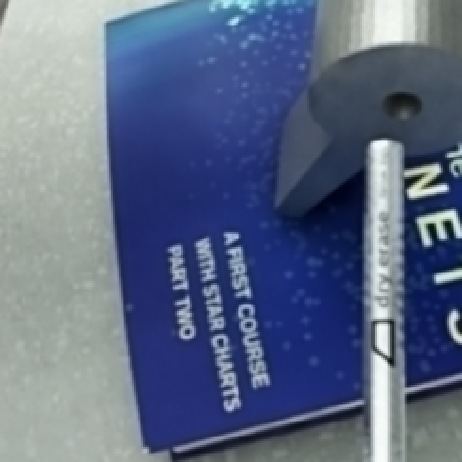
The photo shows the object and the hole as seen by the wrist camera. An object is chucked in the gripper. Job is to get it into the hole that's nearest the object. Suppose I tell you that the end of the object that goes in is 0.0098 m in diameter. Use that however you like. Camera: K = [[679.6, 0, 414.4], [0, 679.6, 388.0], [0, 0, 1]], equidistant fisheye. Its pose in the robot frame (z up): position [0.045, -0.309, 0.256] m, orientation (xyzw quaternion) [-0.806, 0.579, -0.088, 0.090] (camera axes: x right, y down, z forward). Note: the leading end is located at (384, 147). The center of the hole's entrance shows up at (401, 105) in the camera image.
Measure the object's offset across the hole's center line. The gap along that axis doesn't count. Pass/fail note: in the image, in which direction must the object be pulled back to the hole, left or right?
Right

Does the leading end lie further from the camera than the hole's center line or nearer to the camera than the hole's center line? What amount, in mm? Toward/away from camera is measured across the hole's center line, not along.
Nearer, 6 mm

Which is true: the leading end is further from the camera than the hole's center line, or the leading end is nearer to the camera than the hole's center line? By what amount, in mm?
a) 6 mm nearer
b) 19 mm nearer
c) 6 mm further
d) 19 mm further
a

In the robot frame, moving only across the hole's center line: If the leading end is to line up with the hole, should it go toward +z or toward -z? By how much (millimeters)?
-z, 6 mm

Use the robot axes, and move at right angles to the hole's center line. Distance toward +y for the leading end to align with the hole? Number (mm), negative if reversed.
-4

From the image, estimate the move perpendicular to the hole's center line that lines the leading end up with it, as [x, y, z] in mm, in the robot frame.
[1.4, -4.2, -6.4]

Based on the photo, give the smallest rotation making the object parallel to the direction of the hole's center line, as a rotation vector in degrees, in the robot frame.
[-2, 7, 0]

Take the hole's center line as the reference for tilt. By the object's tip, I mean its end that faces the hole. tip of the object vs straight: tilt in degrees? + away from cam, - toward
-8°

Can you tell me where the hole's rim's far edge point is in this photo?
(401, 118)

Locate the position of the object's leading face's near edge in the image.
(384, 138)

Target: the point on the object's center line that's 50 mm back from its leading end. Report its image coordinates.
(384, 336)

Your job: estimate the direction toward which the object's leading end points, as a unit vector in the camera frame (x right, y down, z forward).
[-0.01, -0.99, 0.11]

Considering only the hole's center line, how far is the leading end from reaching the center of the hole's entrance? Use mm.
19 mm

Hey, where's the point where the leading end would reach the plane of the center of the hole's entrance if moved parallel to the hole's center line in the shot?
(385, 91)

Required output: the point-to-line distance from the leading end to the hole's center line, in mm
8 mm
